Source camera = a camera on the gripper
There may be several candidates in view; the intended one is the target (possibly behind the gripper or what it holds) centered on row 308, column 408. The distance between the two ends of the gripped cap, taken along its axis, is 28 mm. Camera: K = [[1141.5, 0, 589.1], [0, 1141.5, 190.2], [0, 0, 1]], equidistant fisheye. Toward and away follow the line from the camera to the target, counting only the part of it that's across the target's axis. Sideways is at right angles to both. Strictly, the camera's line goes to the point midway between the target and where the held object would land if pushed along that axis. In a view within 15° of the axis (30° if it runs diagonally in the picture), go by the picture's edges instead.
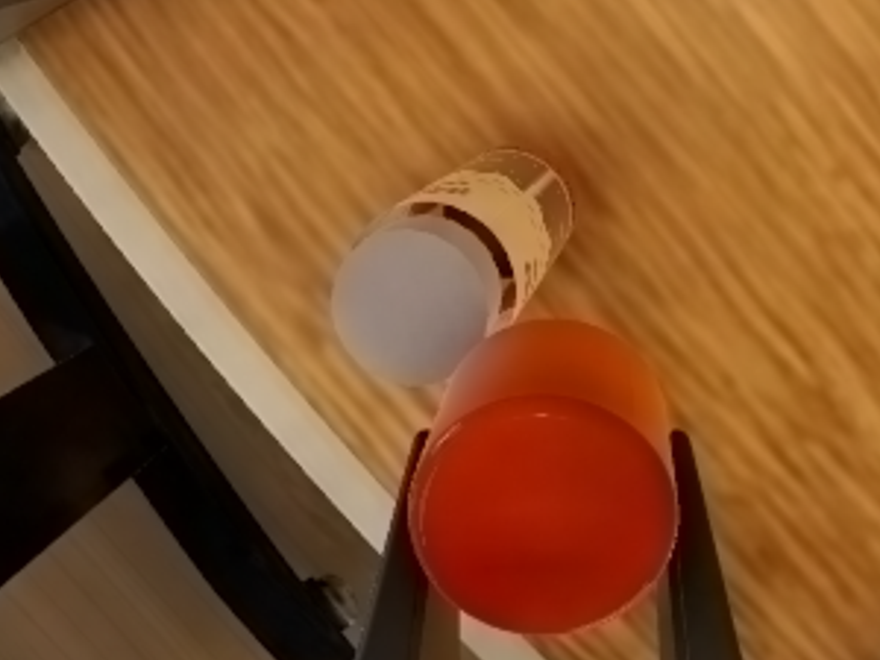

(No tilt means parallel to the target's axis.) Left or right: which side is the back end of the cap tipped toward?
Right
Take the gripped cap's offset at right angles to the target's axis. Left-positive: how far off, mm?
-23 mm
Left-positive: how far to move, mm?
23 mm
